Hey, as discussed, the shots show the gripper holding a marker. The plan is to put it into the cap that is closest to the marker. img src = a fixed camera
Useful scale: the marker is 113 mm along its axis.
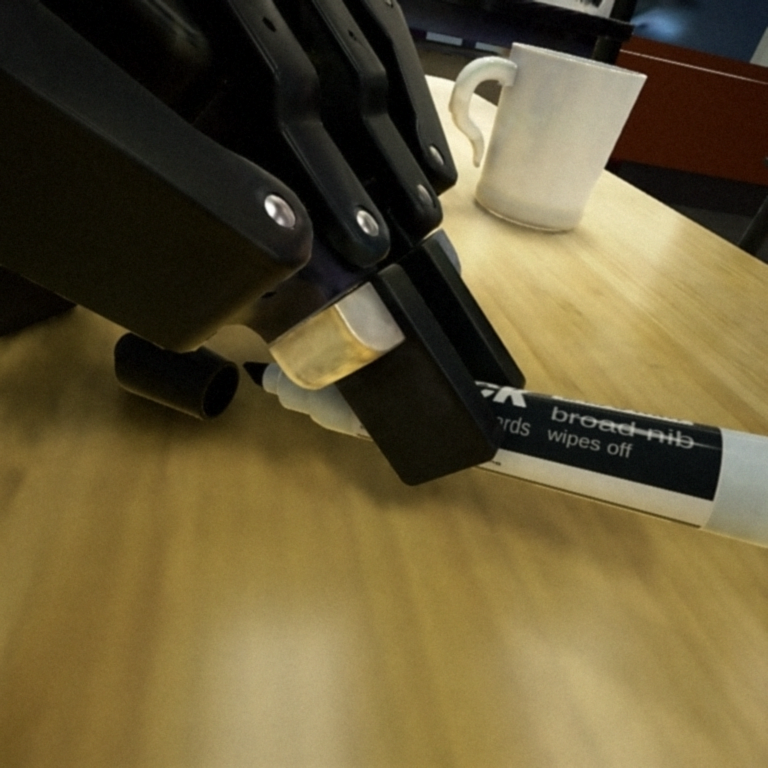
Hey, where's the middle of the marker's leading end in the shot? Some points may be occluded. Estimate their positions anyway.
(245, 368)
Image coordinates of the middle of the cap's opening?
(220, 391)
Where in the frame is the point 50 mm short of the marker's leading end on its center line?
(450, 415)
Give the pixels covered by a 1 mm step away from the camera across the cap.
2.0
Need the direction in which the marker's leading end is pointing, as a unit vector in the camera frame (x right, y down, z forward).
[-0.92, -0.20, 0.35]
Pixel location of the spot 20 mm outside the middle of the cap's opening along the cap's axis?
(292, 425)
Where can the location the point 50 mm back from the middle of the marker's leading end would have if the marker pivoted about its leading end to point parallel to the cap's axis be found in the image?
(441, 457)
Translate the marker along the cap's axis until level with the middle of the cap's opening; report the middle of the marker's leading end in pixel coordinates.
(229, 361)
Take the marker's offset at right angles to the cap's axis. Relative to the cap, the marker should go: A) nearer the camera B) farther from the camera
B
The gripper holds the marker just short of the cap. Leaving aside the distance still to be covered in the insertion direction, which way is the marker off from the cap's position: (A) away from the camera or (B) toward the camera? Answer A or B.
B
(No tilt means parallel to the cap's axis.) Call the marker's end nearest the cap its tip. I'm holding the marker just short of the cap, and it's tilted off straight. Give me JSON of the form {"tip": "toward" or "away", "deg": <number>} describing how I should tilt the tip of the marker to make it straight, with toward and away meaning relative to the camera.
{"tip": "toward", "deg": 8}
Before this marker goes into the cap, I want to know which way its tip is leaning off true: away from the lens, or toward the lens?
Away from the lens
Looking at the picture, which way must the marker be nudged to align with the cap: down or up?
Down
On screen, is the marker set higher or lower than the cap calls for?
higher
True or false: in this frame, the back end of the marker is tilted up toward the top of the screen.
True
